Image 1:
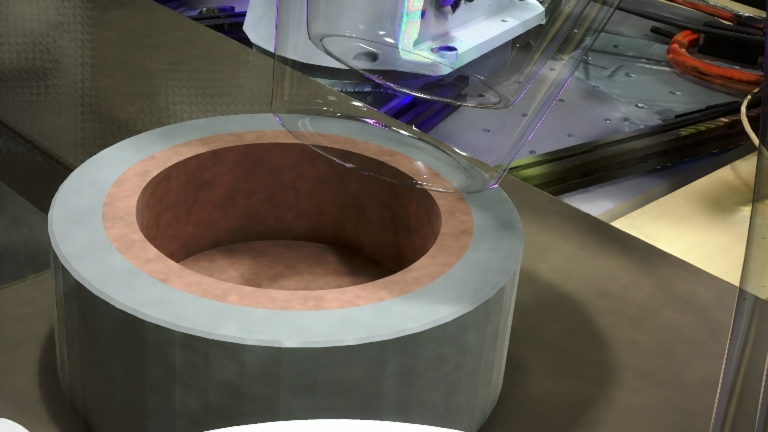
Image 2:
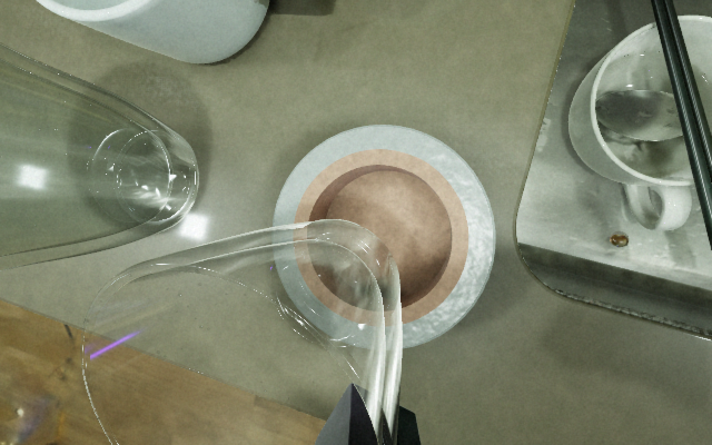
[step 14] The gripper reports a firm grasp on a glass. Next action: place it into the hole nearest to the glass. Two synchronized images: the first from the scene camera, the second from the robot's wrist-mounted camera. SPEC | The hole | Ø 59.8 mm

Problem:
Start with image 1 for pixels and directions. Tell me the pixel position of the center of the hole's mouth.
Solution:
(290, 208)
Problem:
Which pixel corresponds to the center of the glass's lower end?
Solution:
(383, 150)
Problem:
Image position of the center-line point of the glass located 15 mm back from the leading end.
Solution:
(408, 79)
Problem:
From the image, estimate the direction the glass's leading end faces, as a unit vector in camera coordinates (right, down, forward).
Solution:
[-0.32, 0.90, 0.29]
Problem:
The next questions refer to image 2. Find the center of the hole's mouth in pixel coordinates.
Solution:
(376, 238)
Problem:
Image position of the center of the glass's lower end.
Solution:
(340, 275)
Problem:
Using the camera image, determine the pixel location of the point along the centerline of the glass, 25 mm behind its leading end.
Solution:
(314, 307)
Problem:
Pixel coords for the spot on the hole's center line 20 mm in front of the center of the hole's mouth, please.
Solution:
(367, 242)
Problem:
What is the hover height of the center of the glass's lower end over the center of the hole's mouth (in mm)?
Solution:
11.5
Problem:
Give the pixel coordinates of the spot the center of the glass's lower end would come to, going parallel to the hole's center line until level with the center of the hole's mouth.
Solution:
(347, 270)
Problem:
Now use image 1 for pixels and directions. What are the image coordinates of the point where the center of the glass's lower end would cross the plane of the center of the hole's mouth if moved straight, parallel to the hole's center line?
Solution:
(378, 202)
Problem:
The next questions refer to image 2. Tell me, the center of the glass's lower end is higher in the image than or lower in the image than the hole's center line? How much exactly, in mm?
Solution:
13.6 mm lower
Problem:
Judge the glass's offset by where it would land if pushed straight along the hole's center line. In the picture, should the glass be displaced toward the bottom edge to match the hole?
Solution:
No
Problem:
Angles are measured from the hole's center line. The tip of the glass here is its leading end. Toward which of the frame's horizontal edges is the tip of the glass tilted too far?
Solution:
Toward the top edge
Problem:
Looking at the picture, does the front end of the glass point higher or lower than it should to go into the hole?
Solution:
higher
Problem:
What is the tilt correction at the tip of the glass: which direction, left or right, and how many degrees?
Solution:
Left, 7°
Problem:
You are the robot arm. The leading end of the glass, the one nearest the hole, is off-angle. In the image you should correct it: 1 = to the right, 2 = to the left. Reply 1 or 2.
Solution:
2
